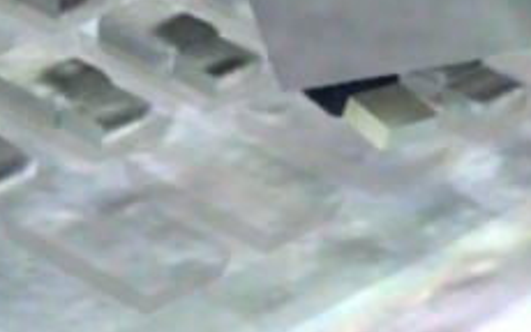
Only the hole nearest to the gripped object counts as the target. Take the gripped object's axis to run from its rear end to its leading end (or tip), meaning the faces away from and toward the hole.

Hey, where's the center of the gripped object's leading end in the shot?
[347, 102]
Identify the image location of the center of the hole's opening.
[341, 122]
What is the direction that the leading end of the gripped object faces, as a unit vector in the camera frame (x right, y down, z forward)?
[-0.29, 0.81, 0.50]
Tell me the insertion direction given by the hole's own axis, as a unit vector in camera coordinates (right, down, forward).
[-0.09, 0.88, 0.46]
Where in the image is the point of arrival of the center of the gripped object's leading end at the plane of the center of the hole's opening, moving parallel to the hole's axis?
[343, 144]
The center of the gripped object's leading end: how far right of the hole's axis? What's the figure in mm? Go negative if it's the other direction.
1
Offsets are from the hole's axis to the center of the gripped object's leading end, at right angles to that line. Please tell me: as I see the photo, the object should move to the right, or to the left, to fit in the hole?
To the left
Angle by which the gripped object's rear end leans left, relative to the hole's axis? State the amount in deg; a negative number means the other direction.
-12
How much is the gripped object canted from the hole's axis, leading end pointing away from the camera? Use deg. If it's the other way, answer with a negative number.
4
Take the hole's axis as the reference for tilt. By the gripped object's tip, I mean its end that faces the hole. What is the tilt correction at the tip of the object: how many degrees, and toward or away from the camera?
4° toward the camera
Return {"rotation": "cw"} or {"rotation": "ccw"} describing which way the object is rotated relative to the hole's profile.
{"rotation": "cw"}
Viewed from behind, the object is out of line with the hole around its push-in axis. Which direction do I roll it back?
Counterclockwise
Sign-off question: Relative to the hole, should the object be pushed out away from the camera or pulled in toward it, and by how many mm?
Out away from the camera, 8 mm
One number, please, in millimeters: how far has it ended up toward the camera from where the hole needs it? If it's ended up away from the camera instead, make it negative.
+8 mm
